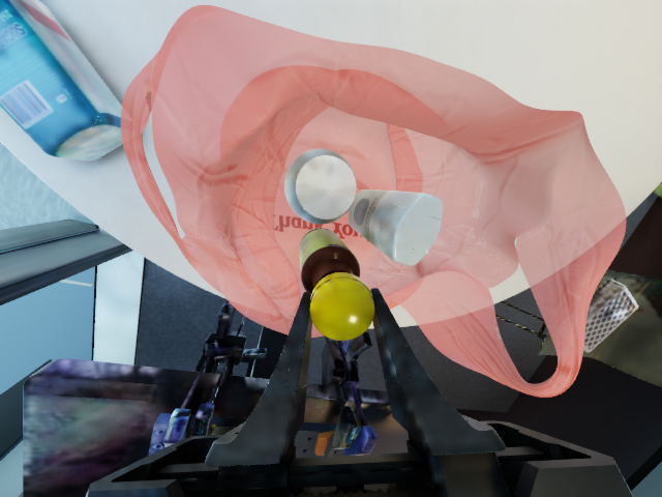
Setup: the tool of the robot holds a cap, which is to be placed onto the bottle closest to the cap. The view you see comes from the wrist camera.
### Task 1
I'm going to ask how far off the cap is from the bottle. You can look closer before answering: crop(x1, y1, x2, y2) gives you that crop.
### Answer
crop(290, 260, 400, 370)
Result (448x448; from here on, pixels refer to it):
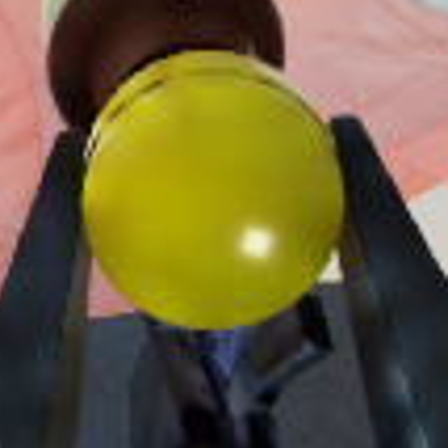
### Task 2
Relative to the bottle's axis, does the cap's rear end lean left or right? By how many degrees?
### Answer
Left, 6°
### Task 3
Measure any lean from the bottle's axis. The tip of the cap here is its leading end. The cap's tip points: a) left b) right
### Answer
b
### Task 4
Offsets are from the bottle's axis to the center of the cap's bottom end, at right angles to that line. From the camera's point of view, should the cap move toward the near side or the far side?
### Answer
Toward the near side.
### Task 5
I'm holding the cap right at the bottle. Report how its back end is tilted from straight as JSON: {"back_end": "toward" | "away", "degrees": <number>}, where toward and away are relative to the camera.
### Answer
{"back_end": "toward", "degrees": 10}
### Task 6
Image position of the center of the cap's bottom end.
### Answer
(208, 169)
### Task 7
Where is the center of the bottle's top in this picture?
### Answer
(193, 124)
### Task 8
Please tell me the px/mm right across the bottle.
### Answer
5.8
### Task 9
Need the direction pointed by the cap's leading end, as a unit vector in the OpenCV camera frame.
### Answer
[-0.01, -0.16, 0.99]
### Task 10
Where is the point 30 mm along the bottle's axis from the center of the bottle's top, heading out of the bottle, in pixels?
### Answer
(233, 228)
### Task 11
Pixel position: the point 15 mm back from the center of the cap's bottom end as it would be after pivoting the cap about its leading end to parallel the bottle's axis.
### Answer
(229, 224)
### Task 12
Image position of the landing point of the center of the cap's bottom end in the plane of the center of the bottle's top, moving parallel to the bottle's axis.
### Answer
(196, 136)
